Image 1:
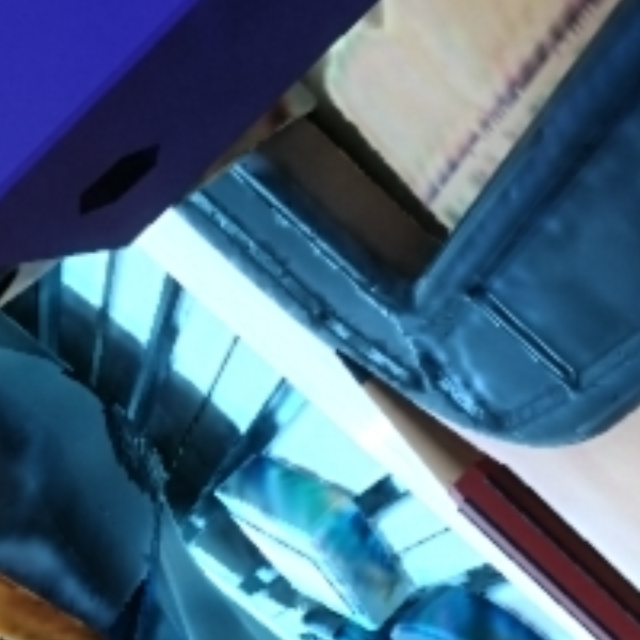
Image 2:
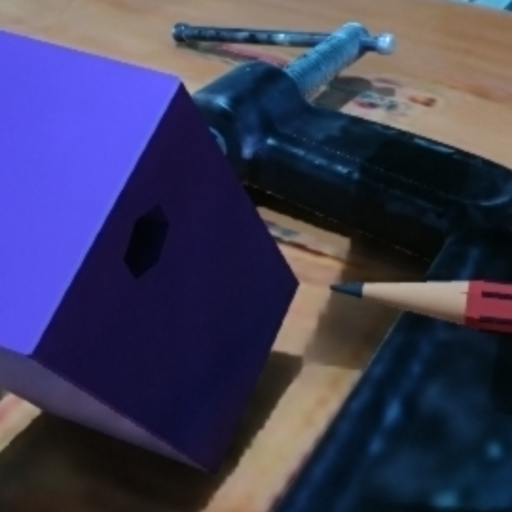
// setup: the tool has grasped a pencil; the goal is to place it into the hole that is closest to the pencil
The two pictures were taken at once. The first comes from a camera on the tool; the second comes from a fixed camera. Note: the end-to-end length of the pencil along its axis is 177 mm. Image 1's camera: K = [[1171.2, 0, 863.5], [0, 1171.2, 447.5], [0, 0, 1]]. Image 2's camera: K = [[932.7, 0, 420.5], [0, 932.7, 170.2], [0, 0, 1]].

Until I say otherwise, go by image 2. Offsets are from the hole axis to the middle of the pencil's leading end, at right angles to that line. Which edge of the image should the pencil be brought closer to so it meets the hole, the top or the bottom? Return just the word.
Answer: bottom
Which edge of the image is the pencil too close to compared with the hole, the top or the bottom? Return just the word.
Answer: top
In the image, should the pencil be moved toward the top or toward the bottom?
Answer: Bottom
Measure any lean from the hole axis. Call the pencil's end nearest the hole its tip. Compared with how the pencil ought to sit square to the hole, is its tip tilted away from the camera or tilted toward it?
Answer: Toward it
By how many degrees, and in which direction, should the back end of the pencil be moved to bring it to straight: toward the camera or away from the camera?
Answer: 5.7°, toward the camera
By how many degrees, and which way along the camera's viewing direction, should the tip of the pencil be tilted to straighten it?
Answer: 5.7° away from the camera
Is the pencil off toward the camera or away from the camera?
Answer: away from the camera
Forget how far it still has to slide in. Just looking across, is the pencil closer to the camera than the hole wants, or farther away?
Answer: farther away
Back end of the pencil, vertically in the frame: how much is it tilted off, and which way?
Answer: 10.2°, up
